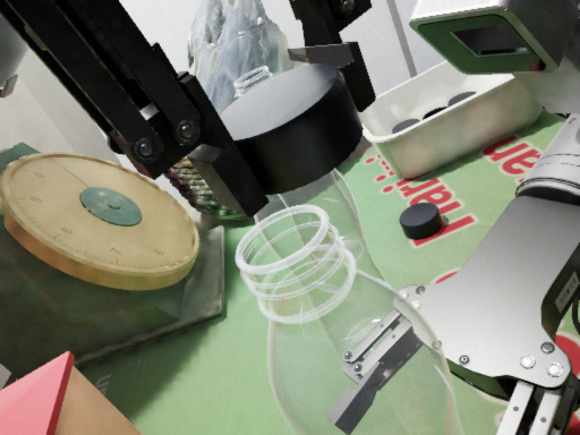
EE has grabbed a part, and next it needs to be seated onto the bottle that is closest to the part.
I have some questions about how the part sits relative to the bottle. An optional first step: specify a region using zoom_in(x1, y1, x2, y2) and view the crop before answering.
zoom_in(190, 0, 540, 350)
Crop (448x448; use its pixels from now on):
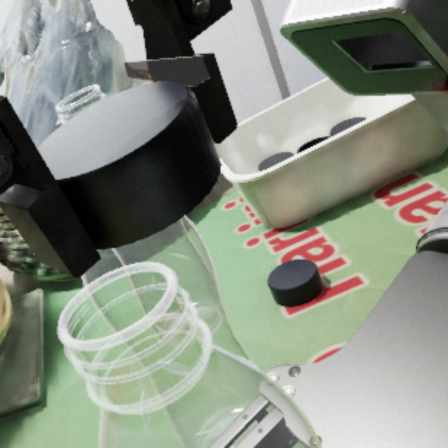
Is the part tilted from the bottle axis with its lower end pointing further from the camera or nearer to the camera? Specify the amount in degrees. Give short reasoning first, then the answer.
If it were straight, the part would be seen about 69° from end-on
It's seen about 64° from end-on
Its back end leans 69 - 64 = 5° nearer to the camera, so its lower end points further from the camera
=> 5 degrees further
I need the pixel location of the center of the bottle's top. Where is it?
[114, 300]
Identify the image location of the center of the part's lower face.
[139, 193]
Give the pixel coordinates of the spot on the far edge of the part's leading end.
[119, 166]
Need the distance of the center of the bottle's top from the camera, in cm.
15.2 cm
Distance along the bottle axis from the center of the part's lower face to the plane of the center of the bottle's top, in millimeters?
22.2 mm
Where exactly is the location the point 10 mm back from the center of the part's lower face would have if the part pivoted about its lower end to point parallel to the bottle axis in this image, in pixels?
[120, 156]
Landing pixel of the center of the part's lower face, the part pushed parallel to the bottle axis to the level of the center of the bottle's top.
[176, 268]
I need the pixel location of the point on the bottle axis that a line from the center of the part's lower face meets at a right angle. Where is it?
[72, 228]
